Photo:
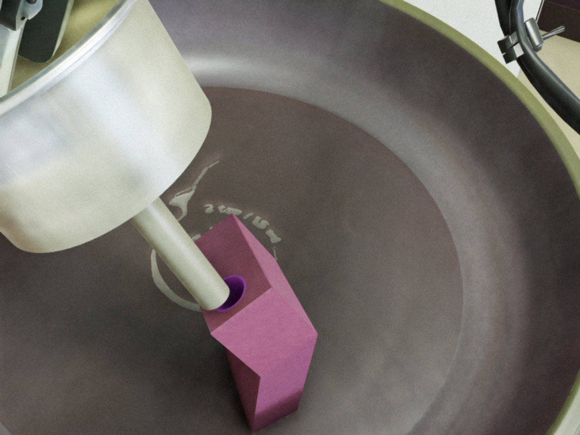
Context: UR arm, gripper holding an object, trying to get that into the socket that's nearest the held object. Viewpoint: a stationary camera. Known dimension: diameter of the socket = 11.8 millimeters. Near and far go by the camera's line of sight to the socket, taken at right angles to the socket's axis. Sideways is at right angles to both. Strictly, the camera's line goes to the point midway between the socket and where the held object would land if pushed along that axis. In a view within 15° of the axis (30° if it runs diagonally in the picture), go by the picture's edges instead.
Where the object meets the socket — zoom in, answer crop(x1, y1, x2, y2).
crop(80, 210, 260, 390)
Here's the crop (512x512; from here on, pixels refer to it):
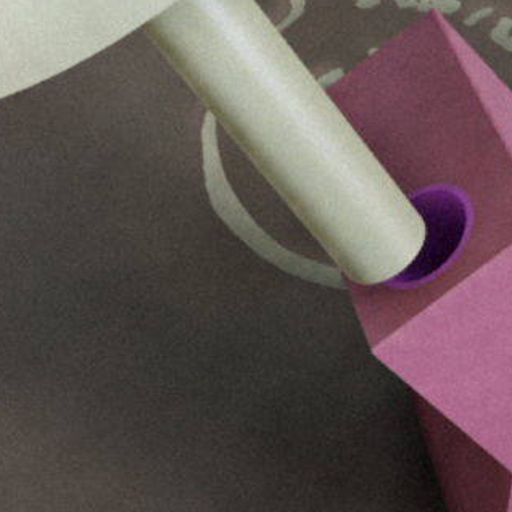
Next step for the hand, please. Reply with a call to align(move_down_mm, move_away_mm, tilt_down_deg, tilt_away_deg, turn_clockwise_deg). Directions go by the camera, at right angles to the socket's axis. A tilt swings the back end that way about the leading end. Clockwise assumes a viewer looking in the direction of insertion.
align(-3.5, 2.4, 7, -1, 0)
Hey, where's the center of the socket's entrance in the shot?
[421, 235]
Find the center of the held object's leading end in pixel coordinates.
[384, 246]
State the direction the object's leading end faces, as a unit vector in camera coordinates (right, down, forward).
[0.42, 0.68, 0.61]
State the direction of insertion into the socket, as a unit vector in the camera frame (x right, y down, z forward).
[0.49, 0.59, 0.64]
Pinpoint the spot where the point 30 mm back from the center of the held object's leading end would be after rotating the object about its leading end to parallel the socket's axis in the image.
[211, 87]
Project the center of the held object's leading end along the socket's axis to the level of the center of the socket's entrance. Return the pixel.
[409, 269]
